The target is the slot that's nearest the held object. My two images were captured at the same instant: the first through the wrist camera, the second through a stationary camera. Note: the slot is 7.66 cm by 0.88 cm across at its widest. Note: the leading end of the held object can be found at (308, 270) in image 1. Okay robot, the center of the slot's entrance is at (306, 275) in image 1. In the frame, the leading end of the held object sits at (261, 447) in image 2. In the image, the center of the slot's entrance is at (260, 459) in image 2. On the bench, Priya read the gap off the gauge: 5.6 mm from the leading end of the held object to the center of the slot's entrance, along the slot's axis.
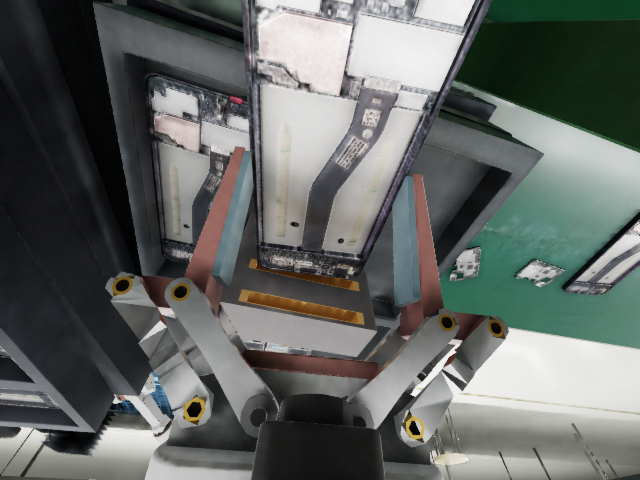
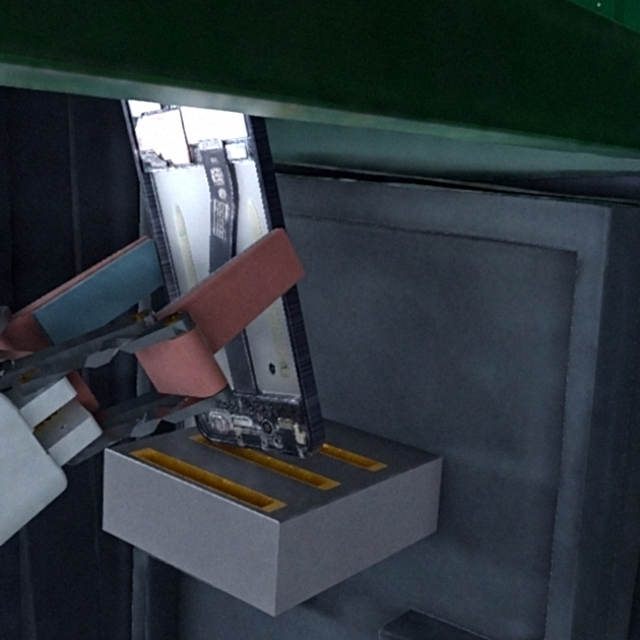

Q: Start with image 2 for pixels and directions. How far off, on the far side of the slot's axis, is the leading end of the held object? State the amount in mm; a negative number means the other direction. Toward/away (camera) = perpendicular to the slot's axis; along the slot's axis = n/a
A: 0.0
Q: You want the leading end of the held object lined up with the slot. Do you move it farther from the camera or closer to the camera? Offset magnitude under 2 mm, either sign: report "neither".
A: neither
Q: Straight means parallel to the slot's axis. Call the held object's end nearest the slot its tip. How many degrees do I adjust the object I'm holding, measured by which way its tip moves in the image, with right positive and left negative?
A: -13.5°
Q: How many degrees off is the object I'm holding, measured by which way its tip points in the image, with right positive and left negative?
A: 13.5°
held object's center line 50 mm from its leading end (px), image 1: (318, 224)
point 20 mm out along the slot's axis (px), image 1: (314, 257)
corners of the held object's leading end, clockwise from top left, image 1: (265, 261), (351, 271), (351, 279), (263, 269)
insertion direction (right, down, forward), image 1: [-0.30, 0.74, 0.60]
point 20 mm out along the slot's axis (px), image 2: (262, 415)
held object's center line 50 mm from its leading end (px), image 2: (238, 337)
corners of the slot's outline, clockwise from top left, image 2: (195, 440), (211, 435), (332, 481), (317, 486)
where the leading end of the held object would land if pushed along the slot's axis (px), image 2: (260, 459)
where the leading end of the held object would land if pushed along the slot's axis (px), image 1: (306, 275)
